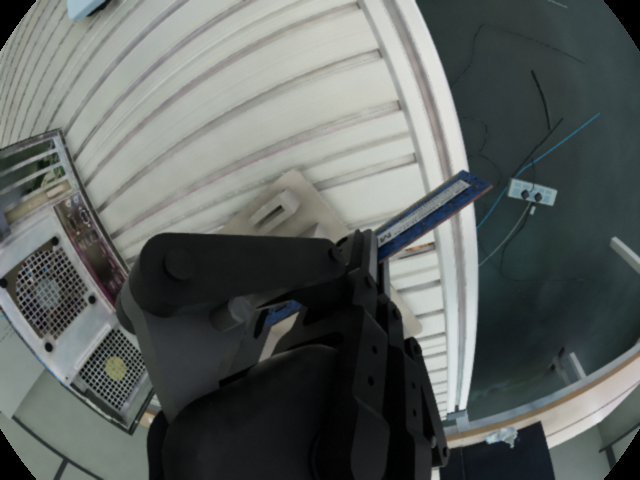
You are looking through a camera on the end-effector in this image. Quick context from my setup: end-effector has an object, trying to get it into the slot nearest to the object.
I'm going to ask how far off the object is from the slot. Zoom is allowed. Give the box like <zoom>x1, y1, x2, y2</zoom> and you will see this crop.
<zoom>170, 160, 460, 450</zoom>
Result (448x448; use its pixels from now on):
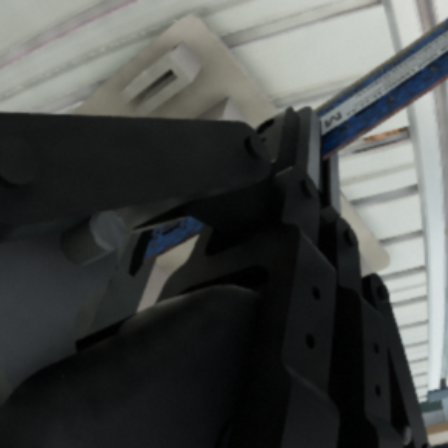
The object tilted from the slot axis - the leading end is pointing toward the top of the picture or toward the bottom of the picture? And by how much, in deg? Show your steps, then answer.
Leading end at [153, 234]
50 mm back along its center line: [257, 171]
If it were straight, that would be at [258, 181]
The difference has a component of 9.1 px toward the top of the picture
At about 3.06 px/mm, that's 9.1 / 3.06 = 3.0 mm
Its back end leans asin(3.0 / 50) = 3° that way, so its leading end points toward the bottom of the picture
So: down, 3°
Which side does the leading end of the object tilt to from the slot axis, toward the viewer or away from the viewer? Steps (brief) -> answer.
If it were straight, the object would be seen about 48° from end-on
It's seen about 52° from end-on
Its back end leans 52 - 48 = 4° away from the viewer, so its leading end points toward the viewer
So: toward
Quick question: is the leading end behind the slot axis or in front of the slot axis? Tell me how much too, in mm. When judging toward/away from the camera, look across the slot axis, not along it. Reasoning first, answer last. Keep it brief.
Leading end at [153, 234], slot at [143, 246]
Gap along the axis ≈ 19.9 mm
Pushed straight in, it lands at [121, 250]
Its miss has a component of 20.7 px toward the viewer
Scale that way ≈ 1.62 px/mm
Offset = 20.7 / 1.62 = 12.8 mm
So: in front, 12.8 mm
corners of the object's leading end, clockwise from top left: [160, 209], [162, 211], [145, 263], [142, 261]
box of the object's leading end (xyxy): [142, 209, 162, 263]
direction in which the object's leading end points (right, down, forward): [-0.77, 0.54, 0.34]
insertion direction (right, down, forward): [-0.78, 0.49, 0.40]
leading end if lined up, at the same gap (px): [174, 231]
